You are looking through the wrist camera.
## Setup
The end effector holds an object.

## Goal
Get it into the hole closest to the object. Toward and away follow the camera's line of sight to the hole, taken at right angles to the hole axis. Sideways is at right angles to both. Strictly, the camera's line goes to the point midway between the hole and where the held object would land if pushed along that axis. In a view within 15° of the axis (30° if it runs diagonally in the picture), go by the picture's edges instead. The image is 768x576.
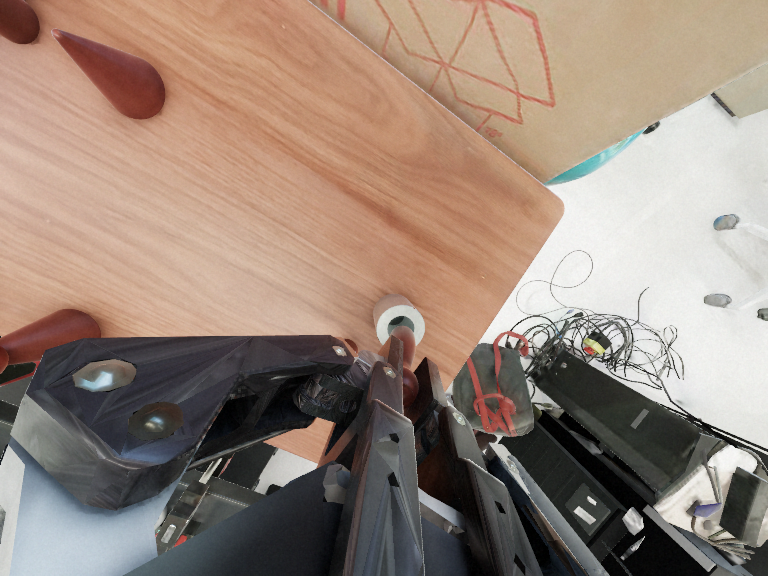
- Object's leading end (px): (402, 336)
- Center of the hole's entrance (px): (401, 329)
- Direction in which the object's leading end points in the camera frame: [0.10, -0.15, 0.98]
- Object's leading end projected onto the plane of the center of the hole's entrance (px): (401, 335)
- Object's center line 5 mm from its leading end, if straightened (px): (403, 339)
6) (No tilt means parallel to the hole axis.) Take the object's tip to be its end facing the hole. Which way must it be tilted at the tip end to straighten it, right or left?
left
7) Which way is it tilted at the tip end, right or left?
right
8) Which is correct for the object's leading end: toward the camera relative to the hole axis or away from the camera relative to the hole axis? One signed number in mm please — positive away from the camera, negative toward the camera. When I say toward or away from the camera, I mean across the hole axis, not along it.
4.8
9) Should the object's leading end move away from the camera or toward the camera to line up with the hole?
Toward
